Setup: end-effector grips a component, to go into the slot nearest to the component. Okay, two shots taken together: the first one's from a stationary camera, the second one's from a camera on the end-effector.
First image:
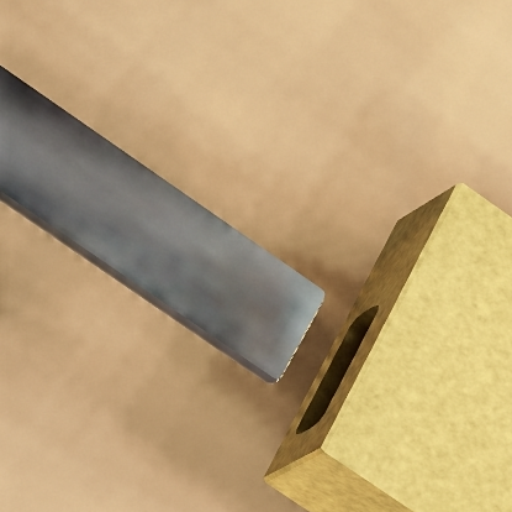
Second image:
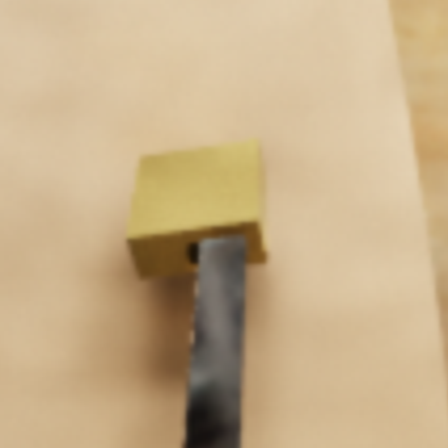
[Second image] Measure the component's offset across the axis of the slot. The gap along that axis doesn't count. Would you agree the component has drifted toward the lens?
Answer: Yes
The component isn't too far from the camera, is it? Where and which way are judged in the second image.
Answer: No, it isn't.
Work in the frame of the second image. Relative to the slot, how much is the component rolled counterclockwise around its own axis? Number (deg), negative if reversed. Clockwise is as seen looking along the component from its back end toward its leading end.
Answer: -3
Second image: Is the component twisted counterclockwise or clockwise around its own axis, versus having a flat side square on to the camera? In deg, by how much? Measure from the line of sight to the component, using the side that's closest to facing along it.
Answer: Unclear from this view: probably between 4° clockwise and 24° counterclockwise. A closer look or another angle would help.
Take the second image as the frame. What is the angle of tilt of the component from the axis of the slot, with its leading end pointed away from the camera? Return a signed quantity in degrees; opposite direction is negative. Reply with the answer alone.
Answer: 0
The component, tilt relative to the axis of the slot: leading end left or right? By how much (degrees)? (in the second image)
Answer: 0°
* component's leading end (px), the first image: (300, 340)
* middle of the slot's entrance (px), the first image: (337, 369)
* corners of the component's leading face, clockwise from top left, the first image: (320, 297), (331, 291), (280, 384), (269, 389)
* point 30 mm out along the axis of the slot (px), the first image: (127, 226)
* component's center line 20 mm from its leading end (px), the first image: (157, 242)
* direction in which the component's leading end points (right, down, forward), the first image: [0.78, 0.55, 0.31]
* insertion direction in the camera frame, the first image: [0.78, 0.55, 0.30]
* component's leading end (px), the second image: (223, 240)
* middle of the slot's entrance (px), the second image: (216, 250)
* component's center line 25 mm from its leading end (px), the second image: (220, 297)
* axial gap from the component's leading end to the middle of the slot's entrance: 8.0 mm
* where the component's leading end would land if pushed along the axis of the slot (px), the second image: (224, 224)
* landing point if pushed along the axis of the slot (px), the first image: (357, 378)
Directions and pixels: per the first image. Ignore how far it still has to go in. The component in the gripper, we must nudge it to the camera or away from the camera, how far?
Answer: Away from the camera, 10.0 mm.
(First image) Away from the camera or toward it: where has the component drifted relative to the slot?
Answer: Toward it
